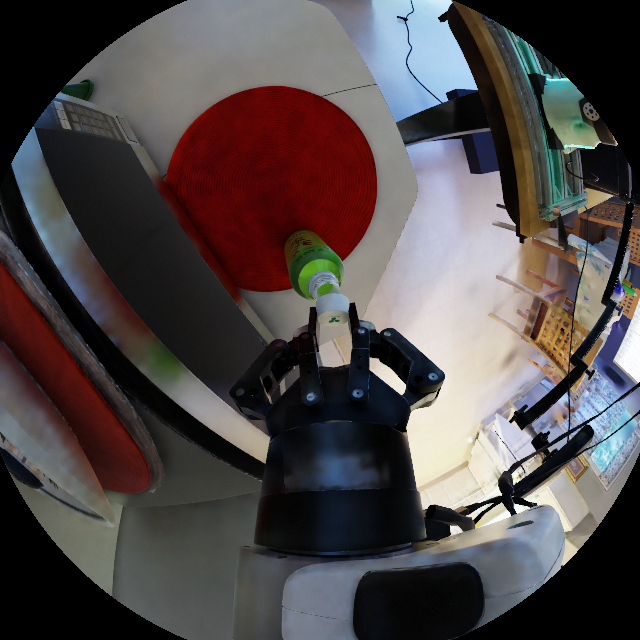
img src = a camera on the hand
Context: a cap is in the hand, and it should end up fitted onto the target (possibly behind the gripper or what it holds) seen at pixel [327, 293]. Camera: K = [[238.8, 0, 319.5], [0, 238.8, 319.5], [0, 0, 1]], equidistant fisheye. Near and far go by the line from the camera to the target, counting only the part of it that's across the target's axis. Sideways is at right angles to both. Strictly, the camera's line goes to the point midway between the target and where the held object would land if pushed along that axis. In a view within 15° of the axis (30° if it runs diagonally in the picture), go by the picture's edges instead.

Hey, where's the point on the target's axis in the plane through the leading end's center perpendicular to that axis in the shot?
[331, 301]

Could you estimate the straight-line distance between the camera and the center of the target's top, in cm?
23.1 cm

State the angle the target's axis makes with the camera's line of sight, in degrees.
26

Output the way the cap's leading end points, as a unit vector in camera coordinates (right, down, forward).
[-0.04, -0.88, 0.47]

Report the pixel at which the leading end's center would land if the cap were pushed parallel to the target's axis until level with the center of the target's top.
[327, 293]

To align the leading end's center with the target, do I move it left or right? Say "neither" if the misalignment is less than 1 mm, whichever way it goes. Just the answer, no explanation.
neither

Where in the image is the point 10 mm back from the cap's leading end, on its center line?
[333, 311]

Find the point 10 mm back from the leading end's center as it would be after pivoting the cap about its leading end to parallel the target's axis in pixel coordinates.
[334, 307]

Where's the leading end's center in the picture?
[332, 302]

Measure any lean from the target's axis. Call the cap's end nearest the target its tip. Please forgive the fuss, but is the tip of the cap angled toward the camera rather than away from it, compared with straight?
Yes

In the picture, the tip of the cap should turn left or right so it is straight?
left

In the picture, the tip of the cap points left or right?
right

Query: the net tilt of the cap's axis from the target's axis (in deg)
33

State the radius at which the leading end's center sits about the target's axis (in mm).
1
